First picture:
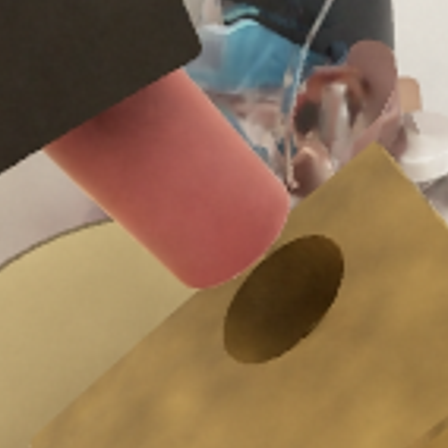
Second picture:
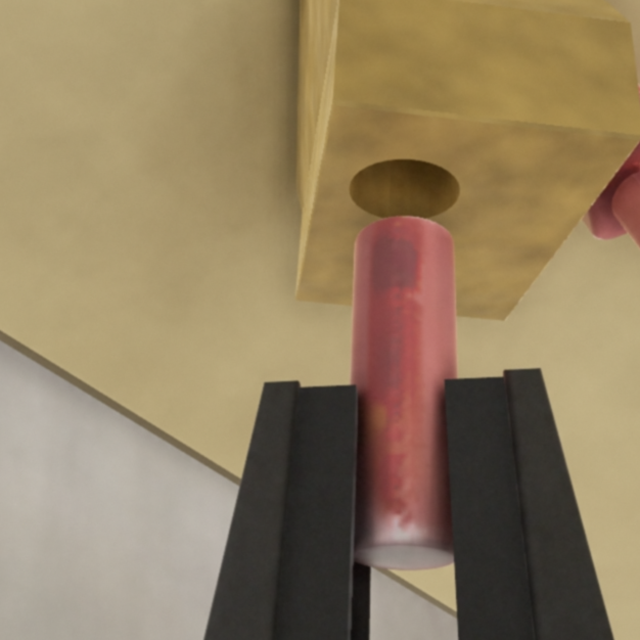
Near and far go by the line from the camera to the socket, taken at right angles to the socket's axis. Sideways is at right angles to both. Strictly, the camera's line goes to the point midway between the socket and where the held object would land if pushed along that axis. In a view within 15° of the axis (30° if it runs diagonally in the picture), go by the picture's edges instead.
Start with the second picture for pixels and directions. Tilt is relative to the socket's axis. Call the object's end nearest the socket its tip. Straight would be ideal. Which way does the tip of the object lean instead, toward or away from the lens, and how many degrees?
Away from the lens, 5°
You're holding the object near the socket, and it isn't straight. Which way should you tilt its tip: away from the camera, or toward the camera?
toward
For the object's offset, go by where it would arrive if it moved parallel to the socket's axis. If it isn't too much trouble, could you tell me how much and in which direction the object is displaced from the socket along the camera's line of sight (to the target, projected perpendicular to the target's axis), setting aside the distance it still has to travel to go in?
1.7 mm toward the camera
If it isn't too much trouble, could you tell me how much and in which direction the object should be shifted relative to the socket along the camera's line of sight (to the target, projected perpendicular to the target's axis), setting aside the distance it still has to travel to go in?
1.7 mm away from the camera
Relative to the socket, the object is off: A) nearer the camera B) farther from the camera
A
